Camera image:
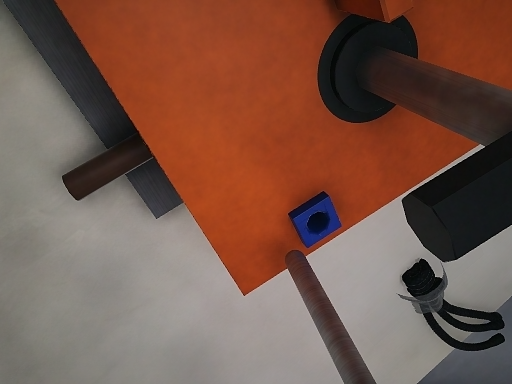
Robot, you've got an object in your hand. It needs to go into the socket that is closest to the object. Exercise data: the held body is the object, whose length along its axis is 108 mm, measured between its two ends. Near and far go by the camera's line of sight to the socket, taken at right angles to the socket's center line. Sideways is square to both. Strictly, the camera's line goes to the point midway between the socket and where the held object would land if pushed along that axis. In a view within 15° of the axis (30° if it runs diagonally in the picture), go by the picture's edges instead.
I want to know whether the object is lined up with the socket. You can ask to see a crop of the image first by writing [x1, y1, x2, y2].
[210, 190, 340, 320]
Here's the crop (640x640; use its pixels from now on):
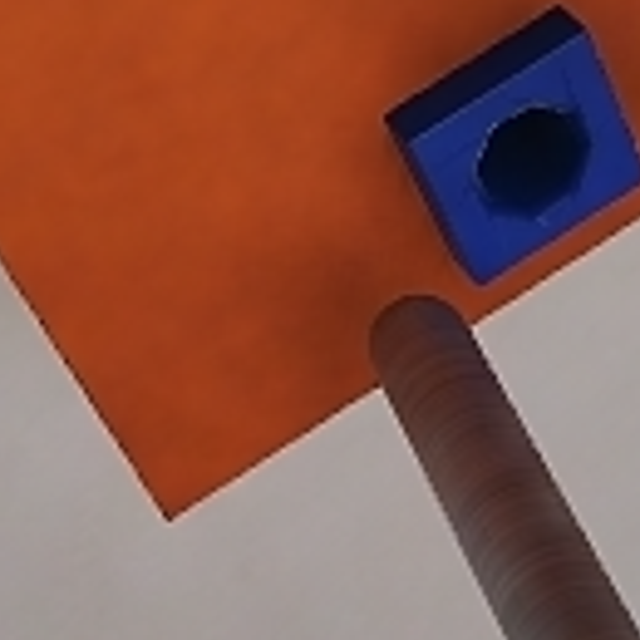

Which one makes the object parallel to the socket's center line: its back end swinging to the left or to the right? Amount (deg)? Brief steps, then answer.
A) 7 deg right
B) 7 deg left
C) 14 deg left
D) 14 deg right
Leading end at (404, 316)
30 mm back along its center line: (537, 570)
If it were straight, that would be at (593, 550)
The difference has a component of 54.1 px to the left
At about 14.76 px/mm, that's 54.1 / 14.76 = 3.7 mm
Its back end leans asin(3.7 / 30) = 7° that way, so its leading end points to the right
Final answer: A

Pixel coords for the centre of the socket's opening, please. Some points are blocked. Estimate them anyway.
(533, 162)

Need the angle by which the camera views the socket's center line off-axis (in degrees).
42 deg

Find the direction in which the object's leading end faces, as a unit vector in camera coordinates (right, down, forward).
[-0.24, -0.47, 0.85]

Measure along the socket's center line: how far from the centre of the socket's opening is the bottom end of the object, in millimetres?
5.5 mm

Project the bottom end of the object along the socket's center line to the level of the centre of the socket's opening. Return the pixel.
(374, 280)
